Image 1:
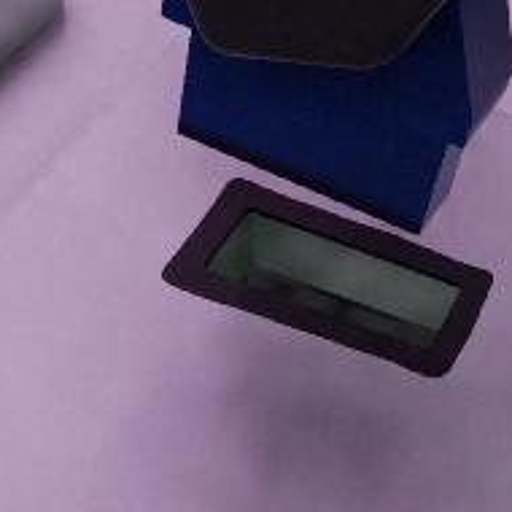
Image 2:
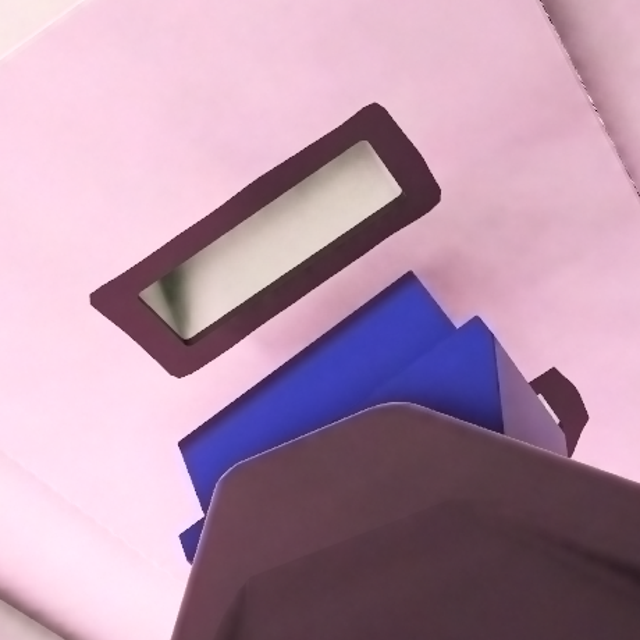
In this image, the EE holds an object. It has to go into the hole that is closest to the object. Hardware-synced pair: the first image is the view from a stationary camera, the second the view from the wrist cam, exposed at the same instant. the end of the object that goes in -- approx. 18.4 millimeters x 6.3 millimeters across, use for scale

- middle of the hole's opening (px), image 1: (337, 276)
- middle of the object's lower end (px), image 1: (319, 164)
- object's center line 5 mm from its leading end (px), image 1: (331, 111)
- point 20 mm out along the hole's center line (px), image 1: (339, 114)
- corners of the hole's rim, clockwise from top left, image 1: (247, 204), (464, 284), (429, 350), (199, 267)
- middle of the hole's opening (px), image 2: (273, 246)
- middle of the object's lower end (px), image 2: (319, 387)
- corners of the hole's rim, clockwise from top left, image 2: (133, 296), (365, 135), (409, 198), (188, 349)
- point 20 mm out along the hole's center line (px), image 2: (381, 449)
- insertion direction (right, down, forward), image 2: [-0.36, -0.62, 0.70]
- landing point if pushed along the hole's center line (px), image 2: (253, 257)
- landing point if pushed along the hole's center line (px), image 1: (319, 267)
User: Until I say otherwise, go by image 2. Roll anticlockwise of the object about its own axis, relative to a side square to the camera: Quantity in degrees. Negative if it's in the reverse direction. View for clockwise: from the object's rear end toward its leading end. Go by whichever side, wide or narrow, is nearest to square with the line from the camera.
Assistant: 8
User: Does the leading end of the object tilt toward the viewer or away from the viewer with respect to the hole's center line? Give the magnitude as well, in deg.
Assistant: away, 15 deg
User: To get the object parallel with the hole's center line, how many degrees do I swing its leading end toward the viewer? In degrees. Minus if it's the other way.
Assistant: 15
